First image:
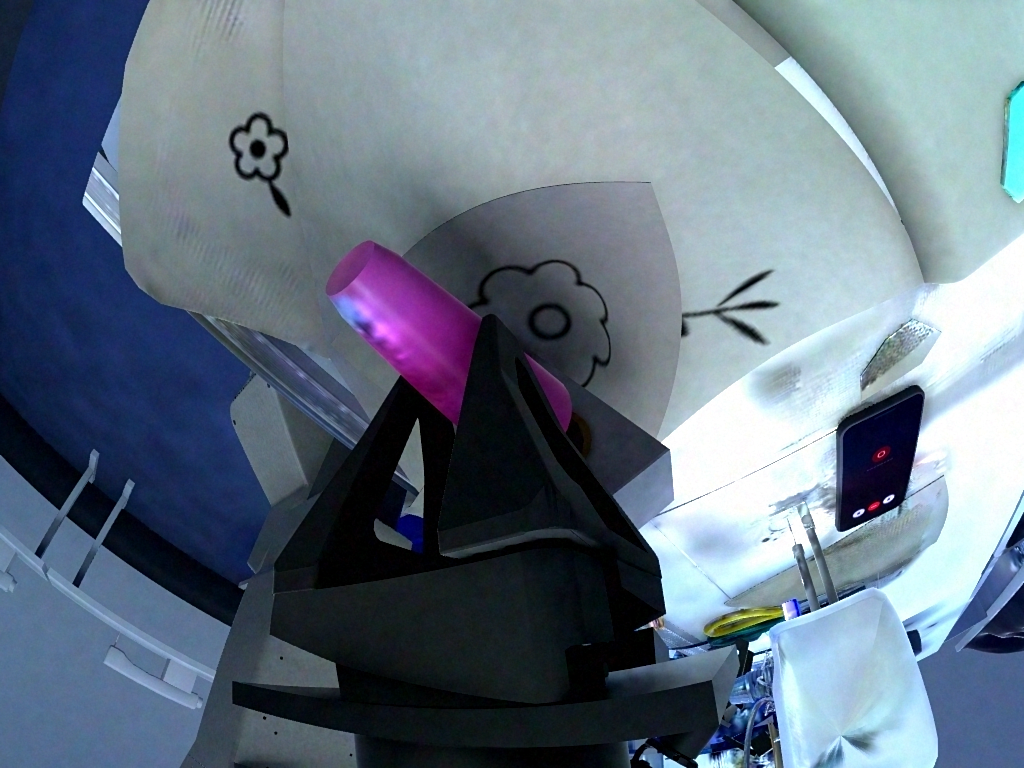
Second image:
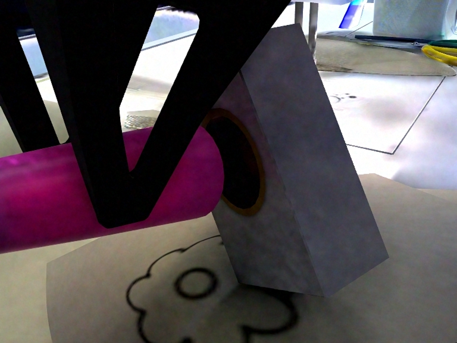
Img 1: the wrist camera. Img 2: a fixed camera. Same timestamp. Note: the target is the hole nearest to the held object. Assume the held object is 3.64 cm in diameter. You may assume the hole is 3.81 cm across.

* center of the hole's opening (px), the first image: (535, 446)
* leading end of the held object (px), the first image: (525, 418)
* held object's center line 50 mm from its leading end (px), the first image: (436, 343)
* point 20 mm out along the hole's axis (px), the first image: (520, 410)
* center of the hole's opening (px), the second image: (229, 163)
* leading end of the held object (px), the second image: (187, 170)
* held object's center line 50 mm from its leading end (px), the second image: (56, 195)
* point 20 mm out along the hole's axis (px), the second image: (185, 179)
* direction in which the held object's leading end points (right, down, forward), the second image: [0.66, -0.14, 0.74]
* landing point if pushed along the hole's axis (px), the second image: (227, 155)
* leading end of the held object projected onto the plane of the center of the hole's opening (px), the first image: (539, 451)
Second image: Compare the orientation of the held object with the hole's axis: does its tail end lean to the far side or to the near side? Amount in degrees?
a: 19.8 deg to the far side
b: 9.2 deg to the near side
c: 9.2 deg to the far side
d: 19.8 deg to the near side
d
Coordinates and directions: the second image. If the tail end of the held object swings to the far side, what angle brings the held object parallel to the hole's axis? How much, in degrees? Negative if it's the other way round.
19.8
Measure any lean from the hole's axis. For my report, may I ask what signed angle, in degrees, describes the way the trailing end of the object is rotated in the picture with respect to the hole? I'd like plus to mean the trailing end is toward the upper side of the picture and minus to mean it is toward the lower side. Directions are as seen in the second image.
+6.3°
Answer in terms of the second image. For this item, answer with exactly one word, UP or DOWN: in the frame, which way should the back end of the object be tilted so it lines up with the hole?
DOWN
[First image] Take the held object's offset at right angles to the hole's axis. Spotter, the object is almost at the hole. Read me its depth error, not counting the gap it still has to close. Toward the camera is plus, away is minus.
+3.1 mm
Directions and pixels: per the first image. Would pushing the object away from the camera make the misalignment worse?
No
